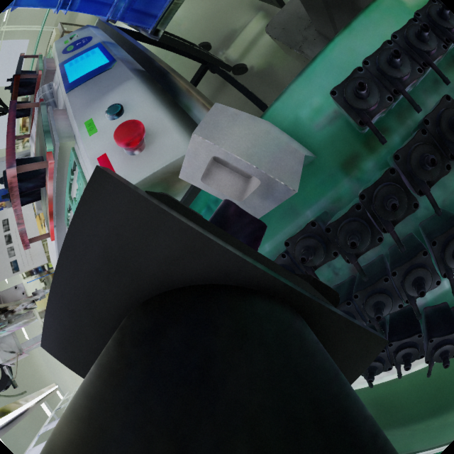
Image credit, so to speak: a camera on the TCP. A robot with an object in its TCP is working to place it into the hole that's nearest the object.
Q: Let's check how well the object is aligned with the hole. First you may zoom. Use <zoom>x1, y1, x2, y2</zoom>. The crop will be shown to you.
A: <zoom>160, 120, 320, 280</zoom>
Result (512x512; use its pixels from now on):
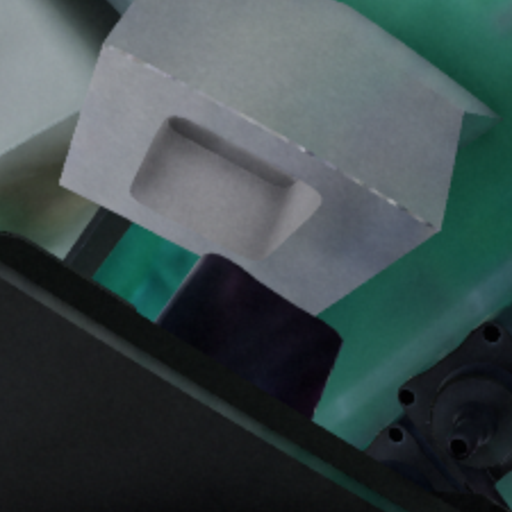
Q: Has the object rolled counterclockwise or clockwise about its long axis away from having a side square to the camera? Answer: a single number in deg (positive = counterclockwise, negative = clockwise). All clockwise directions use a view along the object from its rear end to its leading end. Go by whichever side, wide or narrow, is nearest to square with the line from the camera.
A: -8
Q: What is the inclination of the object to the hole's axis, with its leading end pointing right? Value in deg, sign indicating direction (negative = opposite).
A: 8
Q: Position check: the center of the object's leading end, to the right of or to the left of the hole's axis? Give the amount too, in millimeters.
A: right, 19.6 mm
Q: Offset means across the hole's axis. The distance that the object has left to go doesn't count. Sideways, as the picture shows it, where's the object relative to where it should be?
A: Too far right
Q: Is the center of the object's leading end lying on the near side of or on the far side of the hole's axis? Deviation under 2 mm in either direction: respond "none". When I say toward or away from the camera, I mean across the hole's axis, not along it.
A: none
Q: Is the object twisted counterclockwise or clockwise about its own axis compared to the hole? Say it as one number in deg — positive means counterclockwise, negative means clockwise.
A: 3
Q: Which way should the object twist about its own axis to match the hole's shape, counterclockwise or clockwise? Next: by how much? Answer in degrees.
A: clockwise, 3°
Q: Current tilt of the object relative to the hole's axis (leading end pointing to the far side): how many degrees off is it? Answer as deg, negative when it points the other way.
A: 1
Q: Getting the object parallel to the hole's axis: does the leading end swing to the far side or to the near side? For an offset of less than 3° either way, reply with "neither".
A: neither
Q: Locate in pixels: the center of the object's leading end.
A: [252, 320]
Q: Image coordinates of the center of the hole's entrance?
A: [218, 195]
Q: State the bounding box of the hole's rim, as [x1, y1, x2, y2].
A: [125, 109, 330, 265]
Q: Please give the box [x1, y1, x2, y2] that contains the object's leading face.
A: [167, 243, 352, 380]
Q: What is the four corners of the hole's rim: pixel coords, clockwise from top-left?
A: [168, 109], [330, 197], [258, 265], [125, 196]
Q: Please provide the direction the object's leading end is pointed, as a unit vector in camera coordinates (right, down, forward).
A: [0.46, -0.79, 0.41]
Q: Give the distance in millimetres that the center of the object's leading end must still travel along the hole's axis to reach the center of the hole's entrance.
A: 29.9 mm
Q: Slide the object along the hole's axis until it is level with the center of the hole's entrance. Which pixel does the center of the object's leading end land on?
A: [287, 224]
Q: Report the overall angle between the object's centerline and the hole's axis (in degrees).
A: 8°
